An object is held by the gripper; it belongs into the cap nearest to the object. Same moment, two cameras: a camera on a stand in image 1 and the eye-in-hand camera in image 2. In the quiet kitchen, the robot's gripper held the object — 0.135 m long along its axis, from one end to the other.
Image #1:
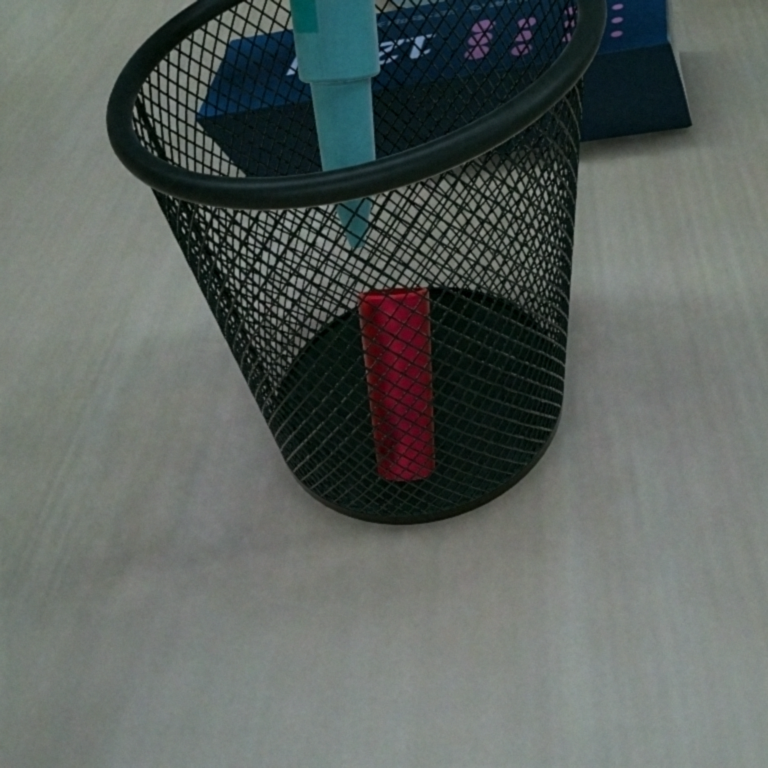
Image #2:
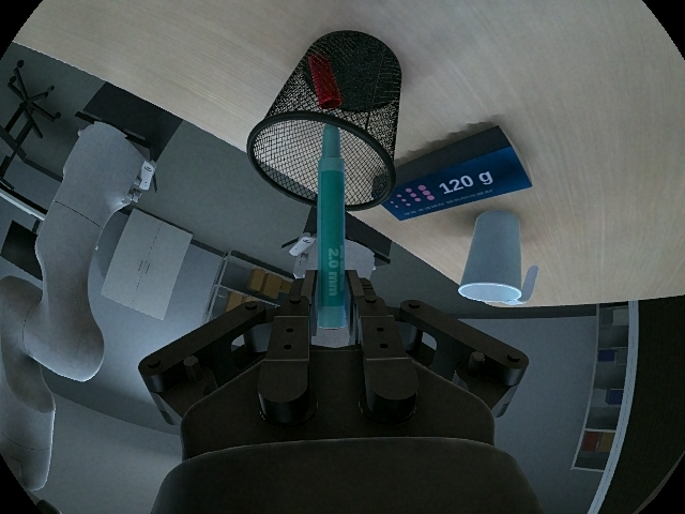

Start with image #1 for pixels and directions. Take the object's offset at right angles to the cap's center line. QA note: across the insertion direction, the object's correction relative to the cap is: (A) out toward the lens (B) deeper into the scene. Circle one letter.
B
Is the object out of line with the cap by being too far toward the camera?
Yes
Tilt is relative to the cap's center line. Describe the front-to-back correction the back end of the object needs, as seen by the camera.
Leaning away from the camera
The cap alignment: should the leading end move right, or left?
right
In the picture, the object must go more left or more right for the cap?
More right
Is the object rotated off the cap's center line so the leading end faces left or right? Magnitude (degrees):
right, 1°
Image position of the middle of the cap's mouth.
(392, 291)
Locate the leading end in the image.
(357, 246)
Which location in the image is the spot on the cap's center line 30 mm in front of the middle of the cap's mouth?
(382, 156)
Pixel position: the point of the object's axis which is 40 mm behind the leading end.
(337, 49)
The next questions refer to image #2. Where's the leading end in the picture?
(331, 113)
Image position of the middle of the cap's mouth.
(330, 104)
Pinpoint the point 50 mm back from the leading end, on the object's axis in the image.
(331, 184)
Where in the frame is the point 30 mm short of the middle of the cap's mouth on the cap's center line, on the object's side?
(341, 142)
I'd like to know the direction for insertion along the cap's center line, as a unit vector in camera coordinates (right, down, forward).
[-0.24, -0.97, -0.10]
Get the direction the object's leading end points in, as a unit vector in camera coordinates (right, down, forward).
[-0.01, -1.00, 0.03]
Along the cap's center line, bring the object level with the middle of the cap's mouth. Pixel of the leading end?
(327, 99)
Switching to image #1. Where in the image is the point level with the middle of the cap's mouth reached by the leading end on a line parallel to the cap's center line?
(361, 296)
